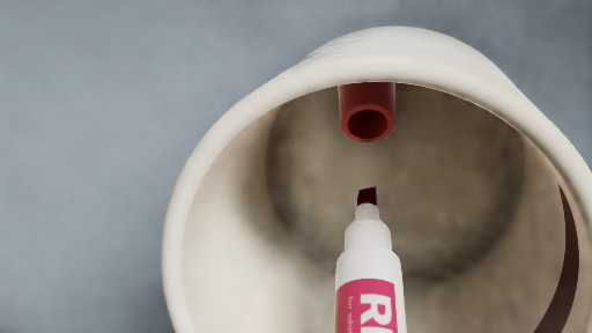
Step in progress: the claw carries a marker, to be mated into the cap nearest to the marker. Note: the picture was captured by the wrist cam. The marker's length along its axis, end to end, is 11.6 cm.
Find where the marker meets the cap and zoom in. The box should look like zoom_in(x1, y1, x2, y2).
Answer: zoom_in(230, 40, 510, 320)
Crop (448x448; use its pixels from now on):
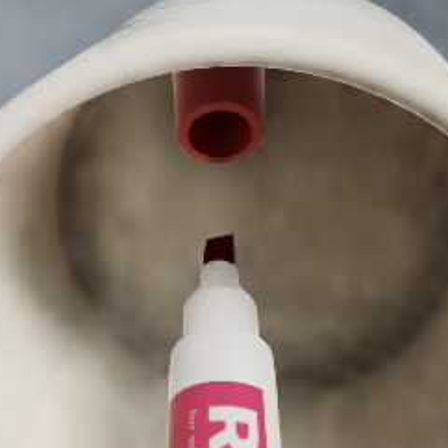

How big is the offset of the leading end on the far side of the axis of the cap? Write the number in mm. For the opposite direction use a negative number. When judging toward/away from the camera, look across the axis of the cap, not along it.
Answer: 1.8

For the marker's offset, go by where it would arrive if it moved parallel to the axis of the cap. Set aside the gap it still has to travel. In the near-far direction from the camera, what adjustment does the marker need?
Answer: Move it nearer the camera.

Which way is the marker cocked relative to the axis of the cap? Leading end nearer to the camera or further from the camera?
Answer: further
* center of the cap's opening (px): (220,134)
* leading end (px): (221,239)
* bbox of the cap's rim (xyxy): [187, 110, 253, 157]
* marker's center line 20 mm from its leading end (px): (224,333)
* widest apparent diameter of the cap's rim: 65 px
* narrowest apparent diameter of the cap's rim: 47 px
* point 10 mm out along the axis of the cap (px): (221,172)
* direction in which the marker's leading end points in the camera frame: [0.06, -0.72, 0.70]
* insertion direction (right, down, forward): [0.06, -0.74, 0.67]
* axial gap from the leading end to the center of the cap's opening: 24.3 mm
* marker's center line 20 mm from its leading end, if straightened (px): (225,336)
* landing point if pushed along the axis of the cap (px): (218,141)
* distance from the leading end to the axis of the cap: 1.9 mm
